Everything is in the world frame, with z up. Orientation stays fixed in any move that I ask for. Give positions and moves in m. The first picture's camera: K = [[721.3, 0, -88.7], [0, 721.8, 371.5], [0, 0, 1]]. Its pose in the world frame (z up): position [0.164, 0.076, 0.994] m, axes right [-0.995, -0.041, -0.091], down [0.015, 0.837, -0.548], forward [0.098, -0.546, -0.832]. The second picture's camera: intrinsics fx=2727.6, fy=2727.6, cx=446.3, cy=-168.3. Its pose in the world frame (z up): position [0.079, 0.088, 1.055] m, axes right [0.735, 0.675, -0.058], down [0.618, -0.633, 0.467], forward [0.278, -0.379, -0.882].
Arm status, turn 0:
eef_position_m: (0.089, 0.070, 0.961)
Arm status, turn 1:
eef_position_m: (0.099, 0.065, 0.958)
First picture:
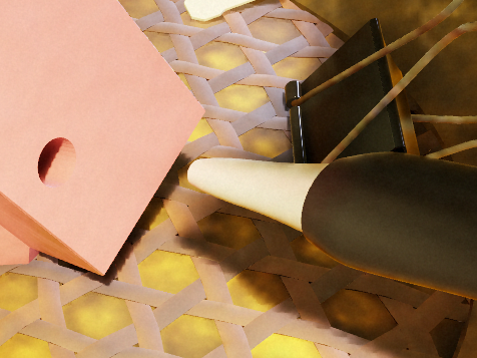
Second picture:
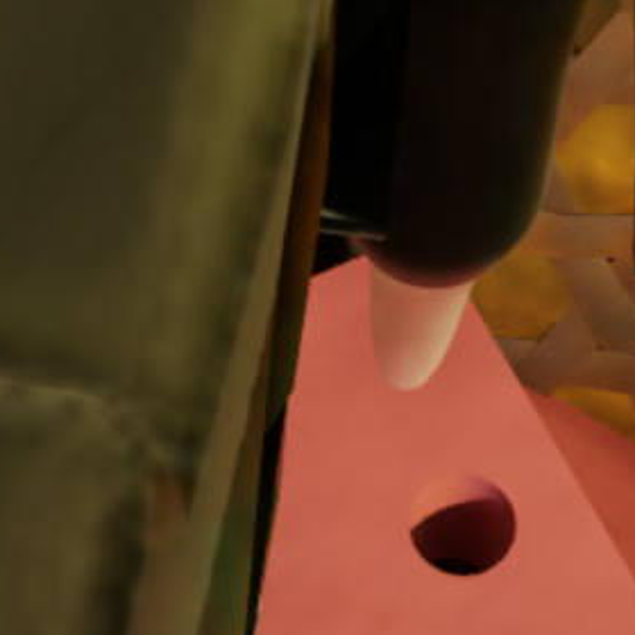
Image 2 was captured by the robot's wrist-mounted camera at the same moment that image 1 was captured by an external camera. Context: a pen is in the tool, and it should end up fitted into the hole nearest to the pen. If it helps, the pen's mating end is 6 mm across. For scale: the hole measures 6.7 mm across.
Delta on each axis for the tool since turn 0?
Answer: (0.010, -0.005, -0.003)
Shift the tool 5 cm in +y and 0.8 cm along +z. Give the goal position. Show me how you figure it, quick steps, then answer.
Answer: Now at (0.099, 0.065, 0.958)
Move by (0.000, 0.050, 0.008)
x: 0.099 + 0.000 = 0.099
y: 0.065 + 0.050 = 0.115
z: 0.958 + 0.008 = 0.966
Answer: (0.099, 0.115, 0.966)
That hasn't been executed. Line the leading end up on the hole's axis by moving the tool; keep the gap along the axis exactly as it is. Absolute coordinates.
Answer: (0.103, 0.068, 0.958)
